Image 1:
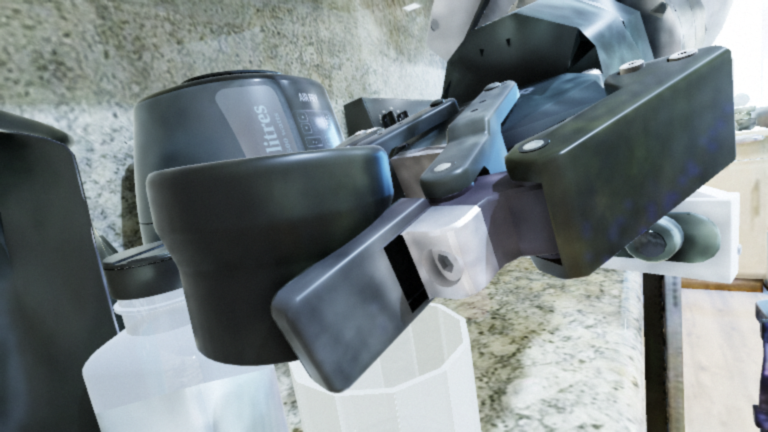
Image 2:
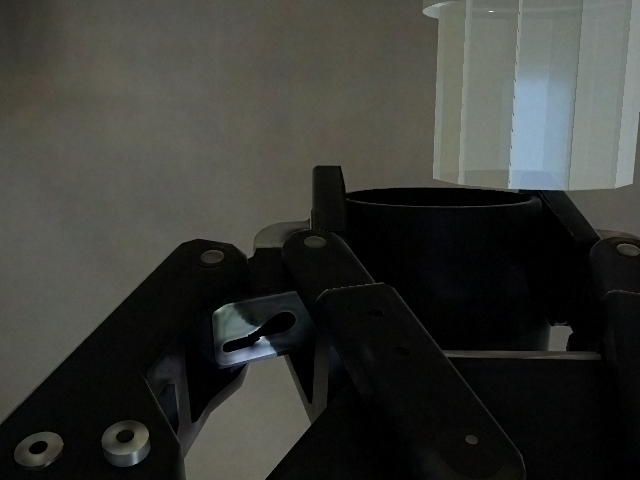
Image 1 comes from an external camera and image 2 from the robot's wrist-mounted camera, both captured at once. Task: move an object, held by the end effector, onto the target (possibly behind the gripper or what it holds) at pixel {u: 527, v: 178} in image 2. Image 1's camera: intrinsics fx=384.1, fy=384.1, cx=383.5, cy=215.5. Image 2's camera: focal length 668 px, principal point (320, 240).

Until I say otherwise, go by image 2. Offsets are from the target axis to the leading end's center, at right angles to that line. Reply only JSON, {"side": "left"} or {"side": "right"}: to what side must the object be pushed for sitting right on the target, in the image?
{"side": "right"}
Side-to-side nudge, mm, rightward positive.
19.8 mm
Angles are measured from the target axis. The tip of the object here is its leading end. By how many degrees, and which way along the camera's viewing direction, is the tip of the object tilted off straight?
1.5° away from the camera
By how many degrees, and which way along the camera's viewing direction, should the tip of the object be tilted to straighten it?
1.5° toward the camera
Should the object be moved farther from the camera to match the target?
No
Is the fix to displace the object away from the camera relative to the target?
No
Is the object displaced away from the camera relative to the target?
Yes
